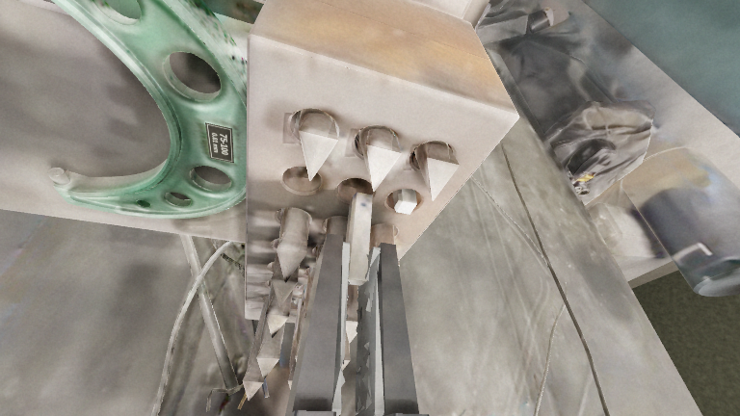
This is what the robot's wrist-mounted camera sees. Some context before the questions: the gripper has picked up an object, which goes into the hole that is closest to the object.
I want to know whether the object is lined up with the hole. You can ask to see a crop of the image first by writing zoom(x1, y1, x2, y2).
zoom(270, 150, 440, 320)
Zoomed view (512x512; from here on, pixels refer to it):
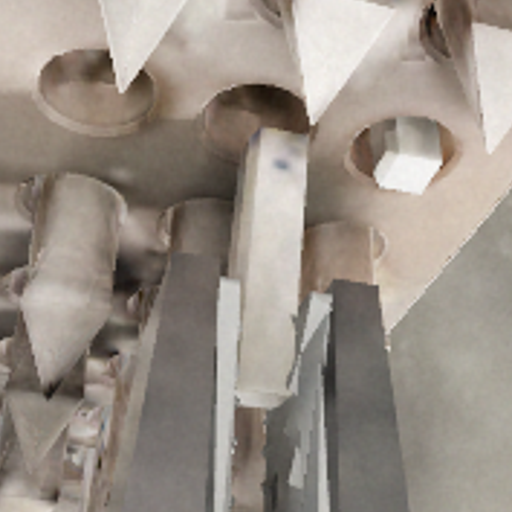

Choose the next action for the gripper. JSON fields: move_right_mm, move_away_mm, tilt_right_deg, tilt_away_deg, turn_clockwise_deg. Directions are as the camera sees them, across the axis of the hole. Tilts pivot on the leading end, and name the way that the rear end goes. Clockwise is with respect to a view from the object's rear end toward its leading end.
{"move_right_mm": -1.8, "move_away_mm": 0.0, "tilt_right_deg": 4, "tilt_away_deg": -10, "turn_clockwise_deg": 0}

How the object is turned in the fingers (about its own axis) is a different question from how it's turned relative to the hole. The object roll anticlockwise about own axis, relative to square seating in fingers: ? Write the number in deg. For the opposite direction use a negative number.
0

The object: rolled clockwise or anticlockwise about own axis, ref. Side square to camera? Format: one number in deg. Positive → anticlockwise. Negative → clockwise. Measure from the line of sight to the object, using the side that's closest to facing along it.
-13

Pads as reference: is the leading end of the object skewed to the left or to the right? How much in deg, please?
0°
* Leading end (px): [273, 143]
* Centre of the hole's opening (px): [256, 126]
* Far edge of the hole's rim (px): [256, 161]
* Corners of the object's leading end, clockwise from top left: [252, 124], [308, 136], [292, 161], [238, 150]
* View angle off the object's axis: 61°
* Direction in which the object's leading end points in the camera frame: [0.06, -0.89, 0.46]
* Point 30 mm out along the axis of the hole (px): [250, 391]
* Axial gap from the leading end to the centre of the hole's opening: 2 mm
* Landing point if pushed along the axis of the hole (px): [273, 126]
